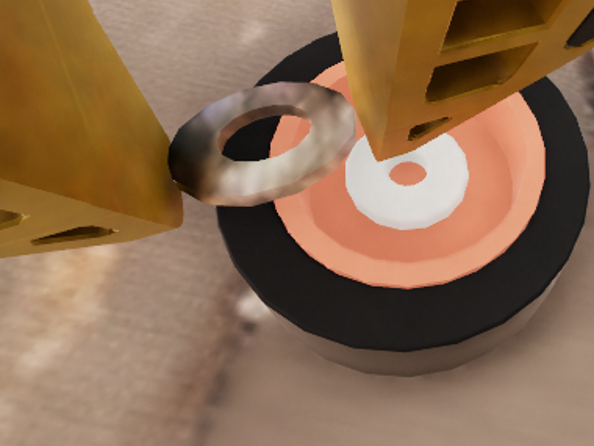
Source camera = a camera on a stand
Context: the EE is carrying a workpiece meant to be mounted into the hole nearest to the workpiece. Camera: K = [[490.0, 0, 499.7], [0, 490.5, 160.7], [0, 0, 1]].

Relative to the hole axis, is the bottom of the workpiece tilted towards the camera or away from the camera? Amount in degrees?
towards, 15 deg

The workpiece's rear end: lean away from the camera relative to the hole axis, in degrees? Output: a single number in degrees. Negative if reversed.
15

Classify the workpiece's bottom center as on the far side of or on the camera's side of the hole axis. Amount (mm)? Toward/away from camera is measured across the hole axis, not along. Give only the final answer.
camera's side, 2.2 mm

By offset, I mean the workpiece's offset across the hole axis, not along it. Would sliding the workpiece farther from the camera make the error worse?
No

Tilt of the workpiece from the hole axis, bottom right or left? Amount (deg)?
right, 2 deg

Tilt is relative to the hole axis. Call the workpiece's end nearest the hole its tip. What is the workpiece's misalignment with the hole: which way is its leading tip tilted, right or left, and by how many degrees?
Right, 2 degrees
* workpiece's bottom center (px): (269, 141)
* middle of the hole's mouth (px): (411, 146)
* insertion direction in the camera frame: [-0.12, 0.56, 0.82]
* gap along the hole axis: 11.7 mm
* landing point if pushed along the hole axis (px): (287, 182)
